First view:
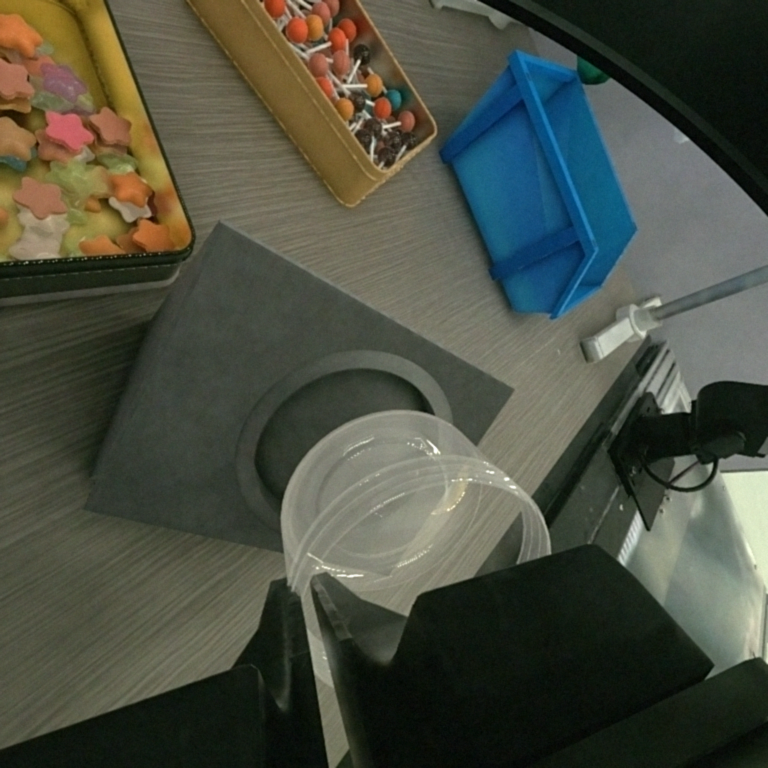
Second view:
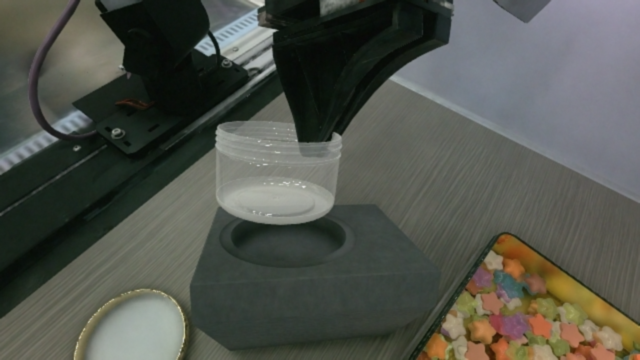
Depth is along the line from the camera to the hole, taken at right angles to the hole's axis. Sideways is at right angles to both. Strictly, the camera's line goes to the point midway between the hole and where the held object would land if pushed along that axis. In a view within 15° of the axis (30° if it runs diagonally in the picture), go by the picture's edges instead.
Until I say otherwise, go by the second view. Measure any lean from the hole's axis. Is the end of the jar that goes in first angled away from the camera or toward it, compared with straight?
away
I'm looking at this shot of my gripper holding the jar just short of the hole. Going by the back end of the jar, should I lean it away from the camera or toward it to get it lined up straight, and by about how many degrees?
Away from the camera, 2°
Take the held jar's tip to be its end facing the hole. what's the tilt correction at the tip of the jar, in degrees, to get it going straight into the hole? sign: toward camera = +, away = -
+2°
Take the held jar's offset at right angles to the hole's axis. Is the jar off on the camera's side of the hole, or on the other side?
the other side
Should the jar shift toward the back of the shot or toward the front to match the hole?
Toward the front
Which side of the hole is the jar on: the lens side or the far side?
the far side
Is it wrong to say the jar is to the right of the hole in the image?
Yes
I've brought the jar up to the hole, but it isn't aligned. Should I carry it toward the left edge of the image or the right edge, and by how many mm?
The right edge, 9.9 mm
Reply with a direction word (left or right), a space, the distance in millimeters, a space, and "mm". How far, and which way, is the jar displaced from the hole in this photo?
left 9.9 mm
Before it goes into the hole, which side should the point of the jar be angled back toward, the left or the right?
It should be angled back toward the right.
